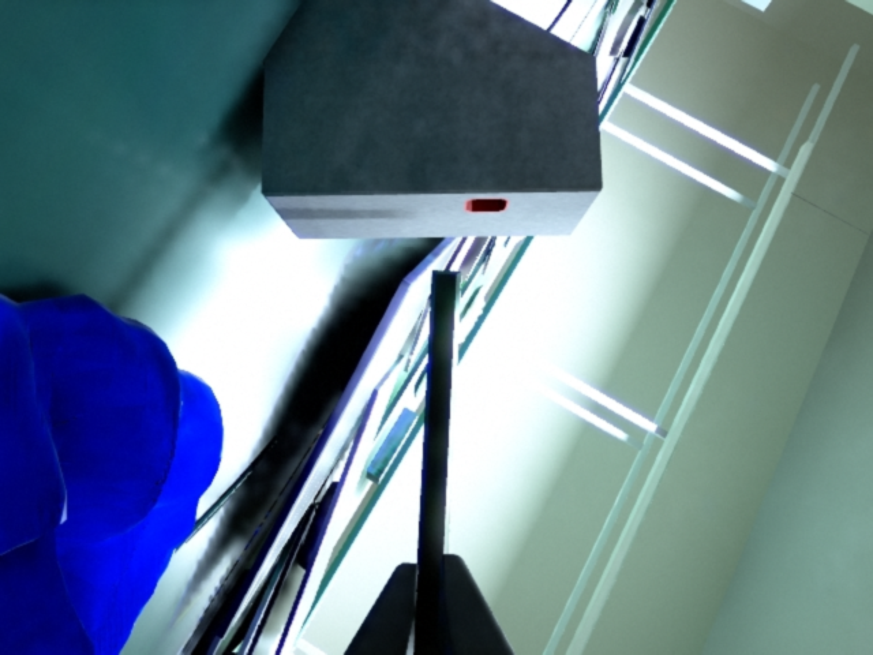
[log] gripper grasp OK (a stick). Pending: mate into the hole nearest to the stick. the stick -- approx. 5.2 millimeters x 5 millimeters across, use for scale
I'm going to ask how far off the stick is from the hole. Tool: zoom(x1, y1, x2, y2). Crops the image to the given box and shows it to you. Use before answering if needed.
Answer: zoom(280, 120, 580, 420)
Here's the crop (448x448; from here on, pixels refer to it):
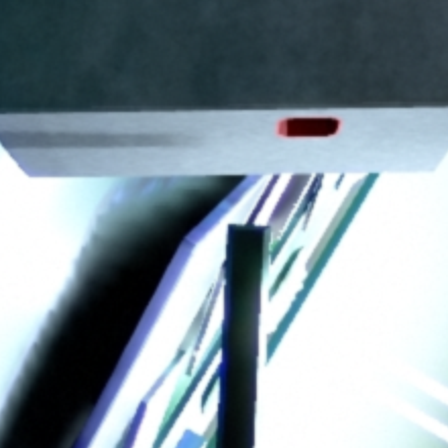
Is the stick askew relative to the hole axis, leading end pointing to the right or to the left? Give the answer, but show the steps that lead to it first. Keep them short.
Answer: Leading end at (249, 227)
20 mm back along its center line: (241, 394)
If it were straight, that would be at (252, 394)
The difference has a component of 10.5 px to the left
At about 8.52 px/mm, that's 10.5 / 8.52 = 1.2 mm
Its rear end leans asin(1.2 / 20) = 3° that way, so its leading end points to the right
Answer: Right
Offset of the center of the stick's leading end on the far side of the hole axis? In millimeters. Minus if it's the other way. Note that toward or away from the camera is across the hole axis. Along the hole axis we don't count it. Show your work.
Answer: Leading end at (249, 227), hole at (308, 127)
Gap along the axis ≈ 11.1 mm
Pushed straight in, it lands at (248, 139)
Its miss has a component of 9.8 px further from the camera
Scale that way ≈ 2.65 px/mm
Offset = 9.8 / 2.65 = 3.7 mm
Answer: 3.7
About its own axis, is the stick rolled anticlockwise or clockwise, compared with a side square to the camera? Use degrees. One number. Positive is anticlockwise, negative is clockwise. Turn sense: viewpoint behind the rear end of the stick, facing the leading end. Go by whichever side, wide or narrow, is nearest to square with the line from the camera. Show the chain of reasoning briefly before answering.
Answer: Across its leading end, its midline runs from (228, 227) to (271, 228)
Square to the camera, that would run from (228, 226) to (271, 228)
So it's rolled about 2° anticlockwise
Answer: 2
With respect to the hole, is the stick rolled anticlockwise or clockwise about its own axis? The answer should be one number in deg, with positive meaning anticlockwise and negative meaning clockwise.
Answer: 2
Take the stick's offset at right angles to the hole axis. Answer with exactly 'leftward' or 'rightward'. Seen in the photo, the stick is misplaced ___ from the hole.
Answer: leftward
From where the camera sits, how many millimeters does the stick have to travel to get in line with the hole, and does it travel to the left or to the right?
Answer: 7.2 mm, to the right
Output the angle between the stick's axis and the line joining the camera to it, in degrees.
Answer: 77
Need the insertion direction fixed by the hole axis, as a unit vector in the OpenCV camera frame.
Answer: [-0.01, -0.99, 0.14]
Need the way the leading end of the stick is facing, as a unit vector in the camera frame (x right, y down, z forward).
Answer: [0.05, -0.99, 0.14]
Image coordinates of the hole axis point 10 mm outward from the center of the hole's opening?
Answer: (310, 210)
